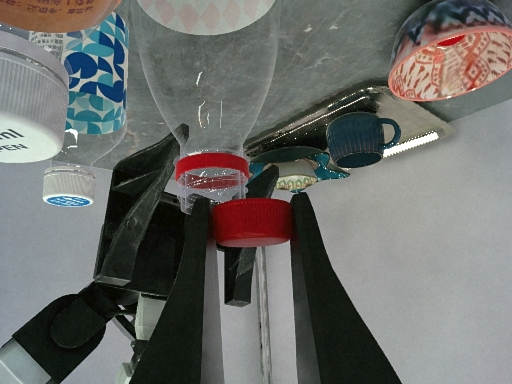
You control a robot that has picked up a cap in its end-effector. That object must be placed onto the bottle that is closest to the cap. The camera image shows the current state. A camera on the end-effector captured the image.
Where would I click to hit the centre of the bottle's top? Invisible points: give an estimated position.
(213,209)
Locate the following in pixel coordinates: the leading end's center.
(252,207)
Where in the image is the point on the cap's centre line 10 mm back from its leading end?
(253,235)
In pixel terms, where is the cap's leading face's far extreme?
(250,216)
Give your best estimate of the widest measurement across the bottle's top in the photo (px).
65 px
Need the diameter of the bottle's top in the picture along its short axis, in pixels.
15 px
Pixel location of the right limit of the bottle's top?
(246,207)
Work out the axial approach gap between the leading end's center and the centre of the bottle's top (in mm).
1 mm
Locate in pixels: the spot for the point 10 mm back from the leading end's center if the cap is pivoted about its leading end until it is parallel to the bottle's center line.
(253,235)
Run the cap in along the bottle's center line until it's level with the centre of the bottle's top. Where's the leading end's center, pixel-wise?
(252,204)
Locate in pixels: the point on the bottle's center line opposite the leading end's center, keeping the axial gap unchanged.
(213,212)
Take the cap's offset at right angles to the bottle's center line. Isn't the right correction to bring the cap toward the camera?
No
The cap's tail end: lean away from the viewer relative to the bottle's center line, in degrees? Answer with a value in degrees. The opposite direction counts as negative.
0
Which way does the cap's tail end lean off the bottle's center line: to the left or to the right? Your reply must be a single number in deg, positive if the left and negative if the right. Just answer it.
1
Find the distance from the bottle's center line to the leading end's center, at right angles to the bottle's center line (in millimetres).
15 mm
